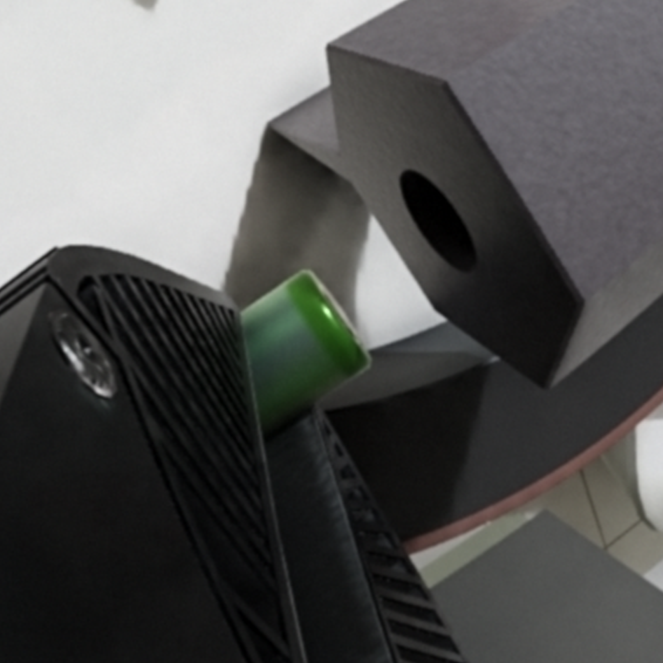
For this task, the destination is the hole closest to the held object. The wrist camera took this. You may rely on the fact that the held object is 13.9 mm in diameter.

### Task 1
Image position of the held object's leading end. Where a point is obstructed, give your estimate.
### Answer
(342, 314)

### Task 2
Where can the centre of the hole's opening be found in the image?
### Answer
(437, 222)

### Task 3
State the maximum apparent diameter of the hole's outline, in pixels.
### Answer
122 px

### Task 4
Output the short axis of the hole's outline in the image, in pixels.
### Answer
42 px

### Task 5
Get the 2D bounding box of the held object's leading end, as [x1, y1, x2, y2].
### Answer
[308, 266, 375, 362]

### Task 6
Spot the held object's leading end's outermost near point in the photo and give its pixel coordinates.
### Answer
(339, 317)

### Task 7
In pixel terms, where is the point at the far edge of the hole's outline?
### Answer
(421, 233)

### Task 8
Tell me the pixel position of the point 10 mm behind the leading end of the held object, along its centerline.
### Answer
(273, 360)

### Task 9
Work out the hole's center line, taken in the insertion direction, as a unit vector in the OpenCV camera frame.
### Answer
[0.81, -0.52, 0.27]

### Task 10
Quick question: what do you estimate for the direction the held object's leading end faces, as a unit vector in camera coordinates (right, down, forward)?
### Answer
[0.82, -0.57, 0.03]

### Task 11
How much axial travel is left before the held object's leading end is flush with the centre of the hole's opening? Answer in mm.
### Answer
15.3 mm

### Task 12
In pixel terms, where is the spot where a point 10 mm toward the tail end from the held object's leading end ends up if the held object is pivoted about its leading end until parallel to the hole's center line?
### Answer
(272, 361)

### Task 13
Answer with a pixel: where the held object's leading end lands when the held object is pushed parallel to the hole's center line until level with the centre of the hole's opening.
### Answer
(442, 244)

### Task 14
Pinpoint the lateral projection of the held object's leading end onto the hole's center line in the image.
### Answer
(333, 293)

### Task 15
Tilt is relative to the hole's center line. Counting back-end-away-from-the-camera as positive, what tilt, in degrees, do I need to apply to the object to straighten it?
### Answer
-14.4 degrees

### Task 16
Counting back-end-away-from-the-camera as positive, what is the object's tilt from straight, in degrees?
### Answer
14.4 degrees

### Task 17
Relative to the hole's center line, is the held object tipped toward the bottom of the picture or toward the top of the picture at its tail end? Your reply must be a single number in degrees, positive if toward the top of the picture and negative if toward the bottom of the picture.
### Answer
-0.2

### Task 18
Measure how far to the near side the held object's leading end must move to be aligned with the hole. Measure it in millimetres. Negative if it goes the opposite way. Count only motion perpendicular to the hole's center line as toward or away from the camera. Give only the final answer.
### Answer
3.0

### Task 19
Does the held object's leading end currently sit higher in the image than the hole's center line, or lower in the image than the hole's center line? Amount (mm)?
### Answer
Lower, 2.6 mm

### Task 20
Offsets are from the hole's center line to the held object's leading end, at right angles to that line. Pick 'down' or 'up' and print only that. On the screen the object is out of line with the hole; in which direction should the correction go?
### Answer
up

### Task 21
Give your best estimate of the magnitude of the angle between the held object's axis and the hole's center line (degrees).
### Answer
14.4°
